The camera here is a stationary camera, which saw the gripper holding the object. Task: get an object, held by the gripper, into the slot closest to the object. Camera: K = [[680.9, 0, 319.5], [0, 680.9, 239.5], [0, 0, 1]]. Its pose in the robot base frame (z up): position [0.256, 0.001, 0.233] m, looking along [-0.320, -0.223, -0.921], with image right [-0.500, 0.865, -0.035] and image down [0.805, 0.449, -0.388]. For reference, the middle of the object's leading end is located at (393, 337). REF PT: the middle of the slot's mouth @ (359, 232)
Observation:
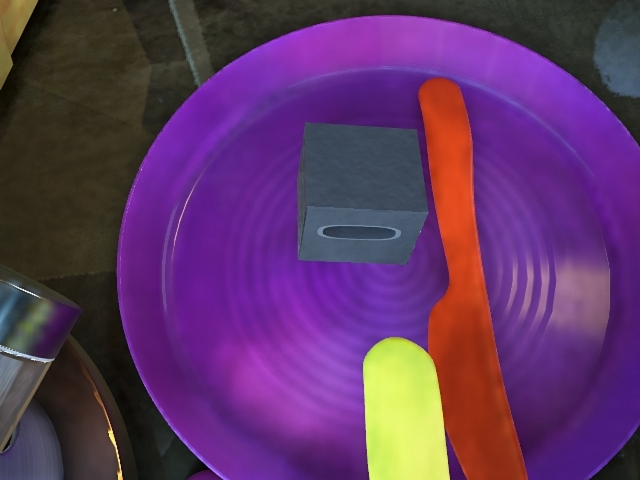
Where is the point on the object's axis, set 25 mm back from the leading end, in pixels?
(406, 432)
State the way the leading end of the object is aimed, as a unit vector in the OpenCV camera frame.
[-0.07, -0.85, 0.53]
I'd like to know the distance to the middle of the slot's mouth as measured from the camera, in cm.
19.4 cm
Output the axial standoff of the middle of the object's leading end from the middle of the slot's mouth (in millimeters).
31 mm
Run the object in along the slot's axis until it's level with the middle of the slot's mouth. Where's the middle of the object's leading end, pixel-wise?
(384, 239)
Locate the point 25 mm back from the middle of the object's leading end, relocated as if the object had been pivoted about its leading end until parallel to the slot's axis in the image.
(402, 431)
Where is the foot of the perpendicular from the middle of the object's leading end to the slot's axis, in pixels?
(366, 332)
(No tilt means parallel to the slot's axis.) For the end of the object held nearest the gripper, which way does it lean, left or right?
right
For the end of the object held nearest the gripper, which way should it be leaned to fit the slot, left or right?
left
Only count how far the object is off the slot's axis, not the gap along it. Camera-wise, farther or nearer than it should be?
Farther
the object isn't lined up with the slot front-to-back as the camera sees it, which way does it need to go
forward, toward the camera
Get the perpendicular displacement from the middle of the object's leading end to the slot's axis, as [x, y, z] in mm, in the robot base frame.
[3.2, -6.7, 3.8]
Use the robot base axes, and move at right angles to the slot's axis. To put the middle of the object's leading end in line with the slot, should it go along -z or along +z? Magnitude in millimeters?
+z, 4 mm
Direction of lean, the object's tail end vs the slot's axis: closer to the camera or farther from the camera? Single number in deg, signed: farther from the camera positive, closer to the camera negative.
+2.6
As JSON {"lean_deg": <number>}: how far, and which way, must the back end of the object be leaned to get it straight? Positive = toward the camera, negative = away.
{"lean_deg": 2.6}
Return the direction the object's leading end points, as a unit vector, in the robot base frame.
[-0.82, -0.55, -0.16]
